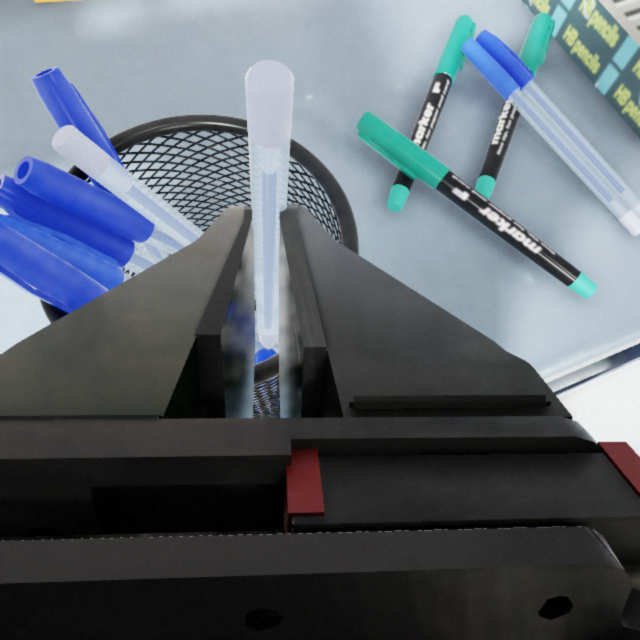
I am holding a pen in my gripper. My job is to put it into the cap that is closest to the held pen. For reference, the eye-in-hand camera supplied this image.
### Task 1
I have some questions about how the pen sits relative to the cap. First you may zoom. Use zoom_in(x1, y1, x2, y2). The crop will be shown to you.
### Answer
zoom_in(210, 300, 310, 400)
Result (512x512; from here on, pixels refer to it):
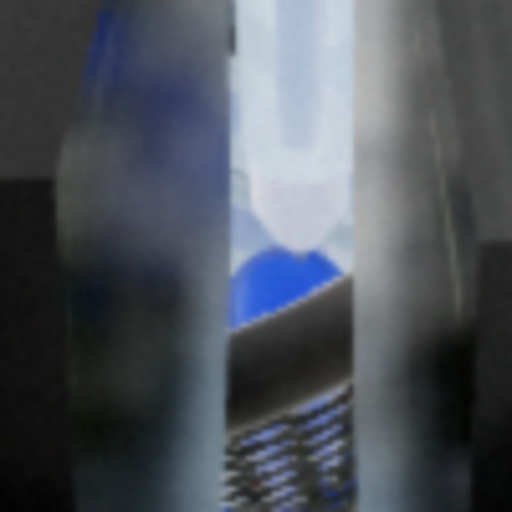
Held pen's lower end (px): (299, 259)
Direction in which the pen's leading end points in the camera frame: [-0.09, 0.38, 0.92]
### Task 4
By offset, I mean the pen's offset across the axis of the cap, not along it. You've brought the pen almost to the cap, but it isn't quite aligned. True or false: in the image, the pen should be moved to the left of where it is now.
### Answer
True
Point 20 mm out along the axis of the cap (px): (285, 208)
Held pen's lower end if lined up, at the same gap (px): (287, 297)
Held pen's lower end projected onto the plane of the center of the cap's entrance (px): (299, 268)
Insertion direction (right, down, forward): [-0.08, 0.38, 0.92]
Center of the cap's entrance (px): (288, 306)
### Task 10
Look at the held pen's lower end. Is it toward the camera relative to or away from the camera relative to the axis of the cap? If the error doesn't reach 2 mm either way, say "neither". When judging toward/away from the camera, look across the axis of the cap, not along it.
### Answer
Away
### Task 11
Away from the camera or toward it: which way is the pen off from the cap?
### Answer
away
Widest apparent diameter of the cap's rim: 106 px
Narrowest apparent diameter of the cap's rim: 99 px
